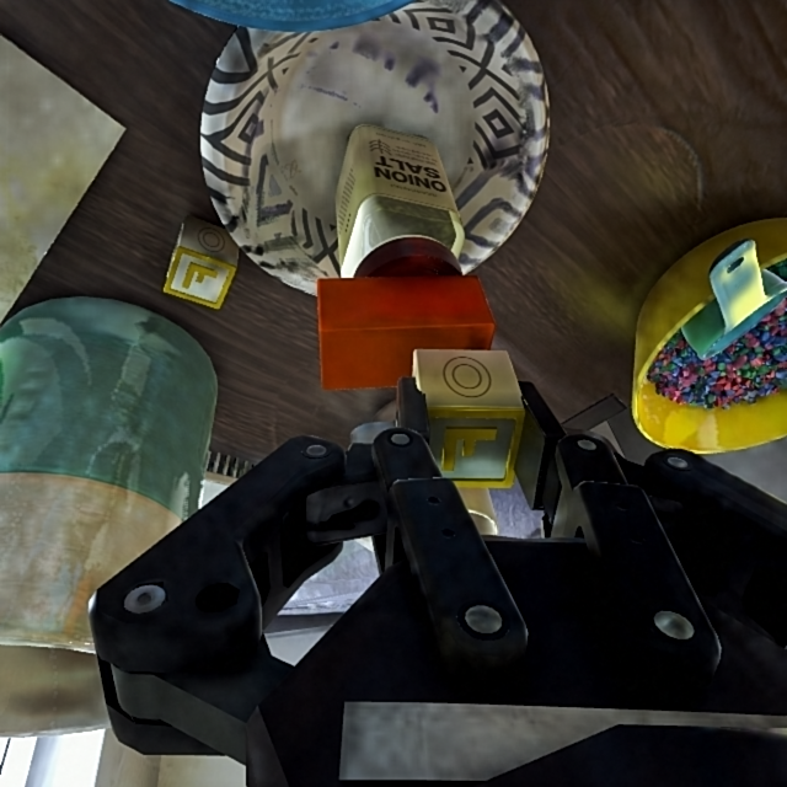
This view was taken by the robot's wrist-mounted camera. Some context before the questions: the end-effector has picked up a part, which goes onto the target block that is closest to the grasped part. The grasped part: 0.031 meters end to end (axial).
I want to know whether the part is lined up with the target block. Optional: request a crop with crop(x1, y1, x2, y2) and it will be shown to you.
crop(220, 130, 670, 580)
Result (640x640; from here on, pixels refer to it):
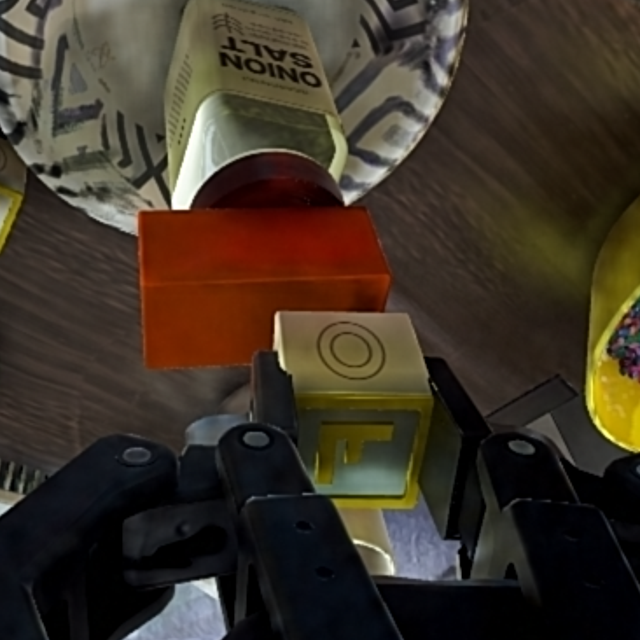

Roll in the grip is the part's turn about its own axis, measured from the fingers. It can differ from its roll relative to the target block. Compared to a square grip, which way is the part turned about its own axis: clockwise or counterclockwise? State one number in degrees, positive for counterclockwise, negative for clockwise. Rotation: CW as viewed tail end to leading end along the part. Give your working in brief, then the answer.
Across its leading end, its midline runs from (271, 363) to (400, 365)
Square in the fingers, that would run from (272, 362) to (400, 366)
So it's rolled about 1° counterclockwise
=> +1

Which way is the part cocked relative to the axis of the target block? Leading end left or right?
Right

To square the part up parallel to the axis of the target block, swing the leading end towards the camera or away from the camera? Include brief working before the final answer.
If it were straight, the part would be seen about 48° from end-on
It's seen about 36° from end-on
Its tail end leans 48 - 36 = 12° towards the camera, so its leading end points away from the camera
=> Towards

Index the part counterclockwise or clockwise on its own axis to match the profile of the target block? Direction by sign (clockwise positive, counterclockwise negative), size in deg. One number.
+1

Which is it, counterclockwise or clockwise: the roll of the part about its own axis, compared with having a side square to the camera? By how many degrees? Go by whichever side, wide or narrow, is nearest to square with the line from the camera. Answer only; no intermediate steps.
14 degrees clockwise
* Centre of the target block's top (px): (265, 325)
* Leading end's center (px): (336, 364)
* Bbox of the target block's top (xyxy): [140, 276, 395, 372]
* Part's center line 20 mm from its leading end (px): (346, 420)
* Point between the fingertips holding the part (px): (342, 395)
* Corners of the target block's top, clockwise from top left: (140, 285), (395, 276), (374, 360), (144, 372)
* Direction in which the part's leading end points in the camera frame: [-0.02, -0.59, 0.80]
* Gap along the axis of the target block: 17.3 mm
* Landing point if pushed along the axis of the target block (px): (322, 313)
